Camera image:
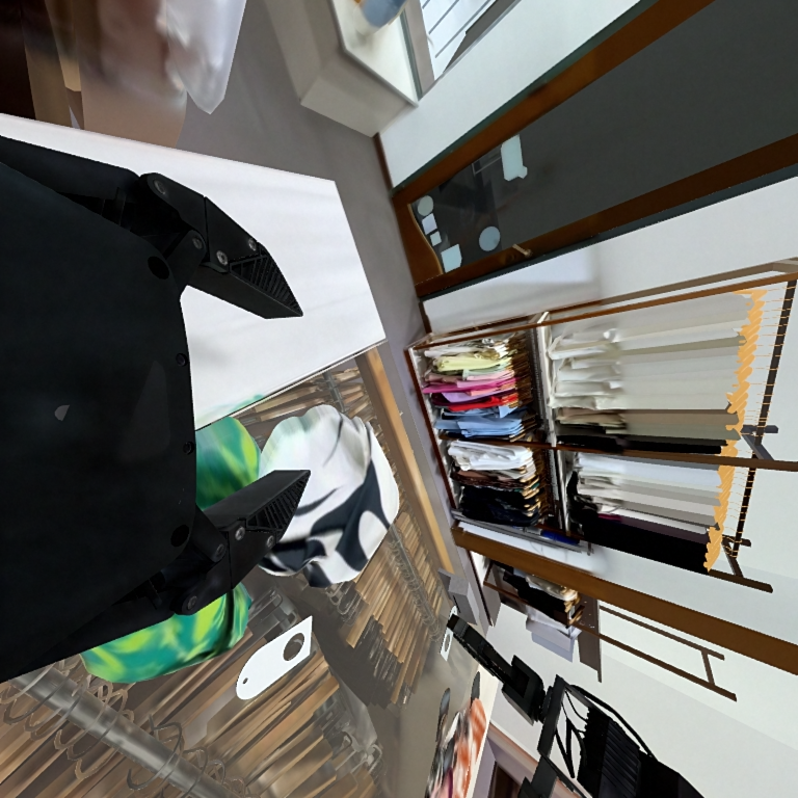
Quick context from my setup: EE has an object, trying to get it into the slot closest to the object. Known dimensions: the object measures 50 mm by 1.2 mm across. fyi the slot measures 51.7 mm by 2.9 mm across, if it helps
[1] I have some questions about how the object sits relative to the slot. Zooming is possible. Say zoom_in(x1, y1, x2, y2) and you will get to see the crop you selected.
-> zoom_in(390, 570, 500, 680)
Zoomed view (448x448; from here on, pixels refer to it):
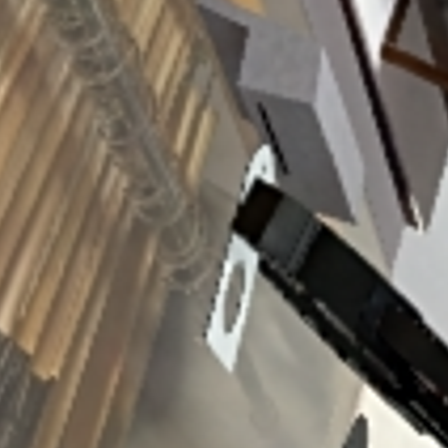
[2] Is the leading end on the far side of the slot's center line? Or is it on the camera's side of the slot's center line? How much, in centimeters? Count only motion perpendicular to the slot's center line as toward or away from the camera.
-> Unclear from this view: probably between 0.50 cm to the camera's side and 1.40 cm to the far side. A closer look or another angle would help.
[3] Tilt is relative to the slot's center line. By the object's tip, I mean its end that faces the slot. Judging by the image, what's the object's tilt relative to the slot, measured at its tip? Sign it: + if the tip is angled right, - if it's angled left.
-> 4°
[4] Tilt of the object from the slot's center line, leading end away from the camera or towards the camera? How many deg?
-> towards, 9°
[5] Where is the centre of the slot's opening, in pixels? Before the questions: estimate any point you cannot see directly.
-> (273, 139)
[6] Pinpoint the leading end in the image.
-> (268, 148)
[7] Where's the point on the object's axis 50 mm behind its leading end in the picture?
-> (241, 260)
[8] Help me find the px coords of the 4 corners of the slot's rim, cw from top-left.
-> (259, 110), (264, 111), (287, 168), (281, 167)
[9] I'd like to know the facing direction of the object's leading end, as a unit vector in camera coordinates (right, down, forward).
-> [0.44, -0.56, 0.70]
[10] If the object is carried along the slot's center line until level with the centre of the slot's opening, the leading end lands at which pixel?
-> (269, 143)
